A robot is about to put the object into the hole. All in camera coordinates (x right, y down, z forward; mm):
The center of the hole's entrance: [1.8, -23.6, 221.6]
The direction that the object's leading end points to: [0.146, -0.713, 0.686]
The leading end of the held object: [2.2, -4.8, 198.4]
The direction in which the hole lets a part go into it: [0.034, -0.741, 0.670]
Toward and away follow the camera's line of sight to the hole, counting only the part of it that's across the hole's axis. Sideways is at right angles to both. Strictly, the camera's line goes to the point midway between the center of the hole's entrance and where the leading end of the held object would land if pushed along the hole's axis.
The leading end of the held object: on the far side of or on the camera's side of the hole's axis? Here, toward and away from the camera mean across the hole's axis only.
camera's side
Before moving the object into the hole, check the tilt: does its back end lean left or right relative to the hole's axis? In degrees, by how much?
left, 6 degrees
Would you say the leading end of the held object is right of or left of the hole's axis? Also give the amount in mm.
right, 1.3 mm
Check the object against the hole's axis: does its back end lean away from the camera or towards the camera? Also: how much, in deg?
towards, 2 degrees
